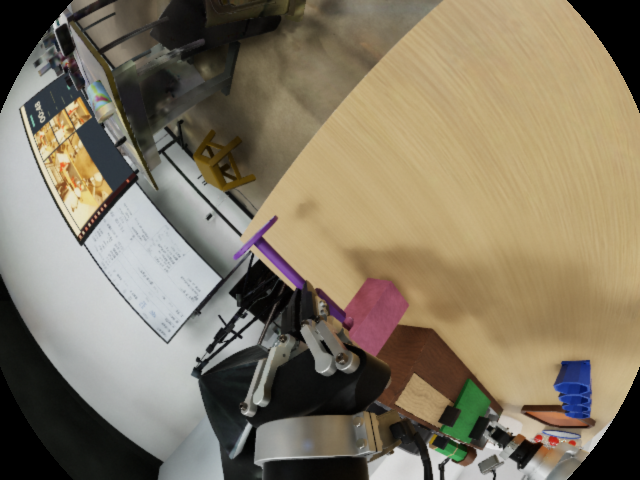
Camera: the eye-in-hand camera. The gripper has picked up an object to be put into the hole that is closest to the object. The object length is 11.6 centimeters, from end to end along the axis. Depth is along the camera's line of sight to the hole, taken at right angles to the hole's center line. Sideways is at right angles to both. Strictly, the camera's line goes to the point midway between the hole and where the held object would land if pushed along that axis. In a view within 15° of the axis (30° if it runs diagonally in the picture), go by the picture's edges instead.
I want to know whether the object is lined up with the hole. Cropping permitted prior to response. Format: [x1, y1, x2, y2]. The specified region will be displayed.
[300, 250, 400, 350]
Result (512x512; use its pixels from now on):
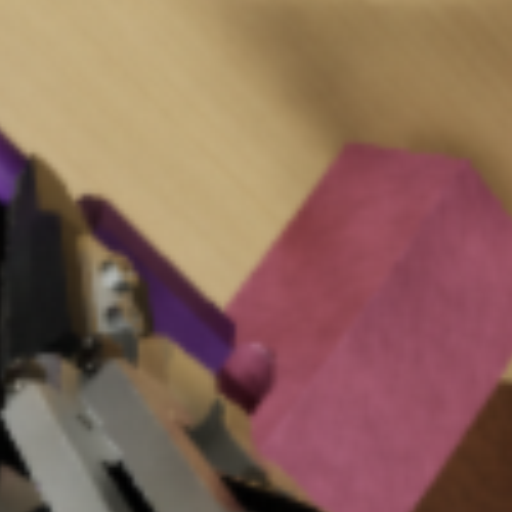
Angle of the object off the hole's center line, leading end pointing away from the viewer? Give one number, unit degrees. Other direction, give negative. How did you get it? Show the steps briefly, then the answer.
Leading end at [201, 360]
50 mm back along its center line: [25, 193]
If it were straight, that would be at [33, 199]
The difference has a component of 11.6 px away from the viewer
At about 2.35 px/mm, that's 11.6 / 2.35 = 4.9 mm
Its back end leans asin(4.9 / 50) = 6° that way, so its leading end points toward the viewer
=> -6
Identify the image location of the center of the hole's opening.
[229, 388]
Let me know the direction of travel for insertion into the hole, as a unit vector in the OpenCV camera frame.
[0.63, 0.71, 0.32]
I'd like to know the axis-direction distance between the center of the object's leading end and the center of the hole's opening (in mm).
12.3 mm
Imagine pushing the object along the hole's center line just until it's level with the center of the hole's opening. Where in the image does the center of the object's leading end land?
[237, 393]
